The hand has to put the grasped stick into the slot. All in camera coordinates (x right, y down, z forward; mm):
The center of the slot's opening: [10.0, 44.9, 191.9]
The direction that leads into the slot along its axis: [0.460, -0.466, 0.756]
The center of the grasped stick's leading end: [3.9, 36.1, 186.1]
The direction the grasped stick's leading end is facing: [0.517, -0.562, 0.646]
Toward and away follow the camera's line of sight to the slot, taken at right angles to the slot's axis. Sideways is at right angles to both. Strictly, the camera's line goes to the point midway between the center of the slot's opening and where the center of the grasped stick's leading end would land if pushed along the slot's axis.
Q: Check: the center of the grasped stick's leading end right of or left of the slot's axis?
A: Left
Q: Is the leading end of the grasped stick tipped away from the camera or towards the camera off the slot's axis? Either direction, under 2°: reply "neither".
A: Towards
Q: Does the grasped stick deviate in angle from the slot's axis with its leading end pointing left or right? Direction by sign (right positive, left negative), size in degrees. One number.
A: 0
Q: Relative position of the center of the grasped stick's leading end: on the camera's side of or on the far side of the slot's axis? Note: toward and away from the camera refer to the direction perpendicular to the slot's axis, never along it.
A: Camera's side
